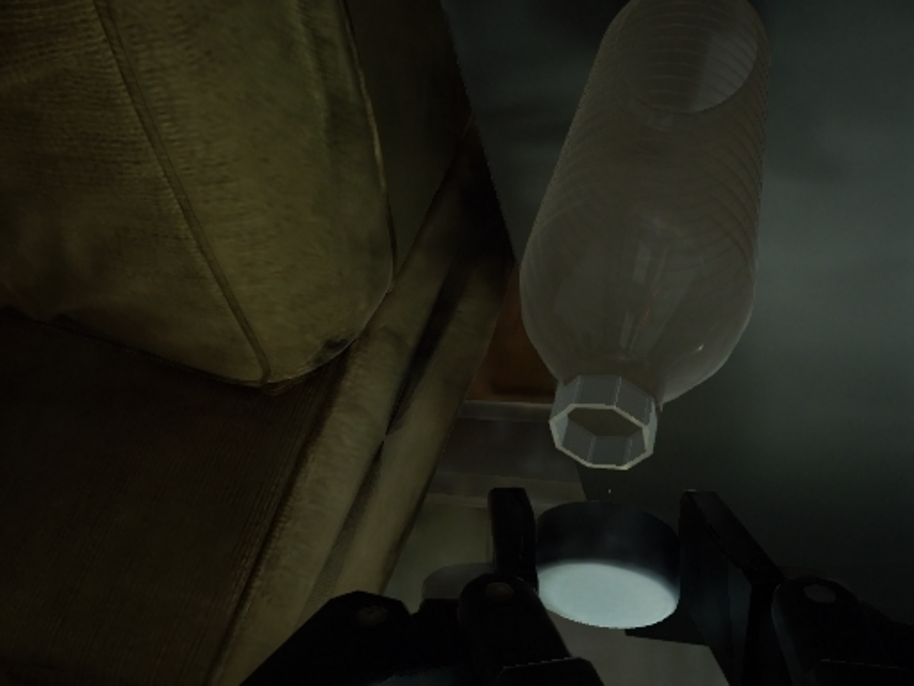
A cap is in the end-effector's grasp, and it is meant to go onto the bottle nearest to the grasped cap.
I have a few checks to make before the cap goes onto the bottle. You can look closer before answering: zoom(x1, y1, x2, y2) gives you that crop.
zoom(470, 310, 780, 620)
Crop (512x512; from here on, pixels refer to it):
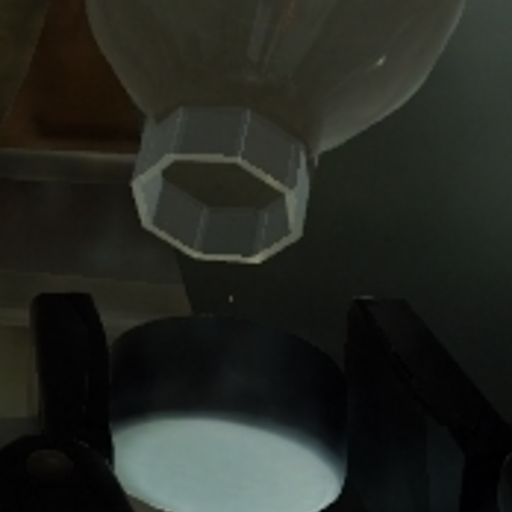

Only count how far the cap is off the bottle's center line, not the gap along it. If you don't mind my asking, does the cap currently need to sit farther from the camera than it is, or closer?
farther

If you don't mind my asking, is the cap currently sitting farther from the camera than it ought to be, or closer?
closer

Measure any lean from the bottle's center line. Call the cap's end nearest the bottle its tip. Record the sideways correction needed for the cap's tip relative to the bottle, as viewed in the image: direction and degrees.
Right, 3.6°

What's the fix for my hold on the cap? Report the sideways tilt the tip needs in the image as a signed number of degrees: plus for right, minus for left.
3.6°

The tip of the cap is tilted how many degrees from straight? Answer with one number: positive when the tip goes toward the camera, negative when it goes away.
+3.0°

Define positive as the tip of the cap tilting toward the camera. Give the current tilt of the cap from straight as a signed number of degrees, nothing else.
3.0

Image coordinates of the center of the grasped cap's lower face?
(224, 377)

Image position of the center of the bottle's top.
(215, 210)

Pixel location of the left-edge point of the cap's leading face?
(104, 356)

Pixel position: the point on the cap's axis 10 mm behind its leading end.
(216, 452)

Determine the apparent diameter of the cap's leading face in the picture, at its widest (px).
246 px

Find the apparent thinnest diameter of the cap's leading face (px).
119 px

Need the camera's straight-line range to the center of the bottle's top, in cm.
19.3 cm

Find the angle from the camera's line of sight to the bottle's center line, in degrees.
51.5 deg

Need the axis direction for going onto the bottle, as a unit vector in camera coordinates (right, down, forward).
[0.27, -0.69, 0.67]

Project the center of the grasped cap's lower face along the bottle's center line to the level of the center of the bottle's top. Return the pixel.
(254, 207)
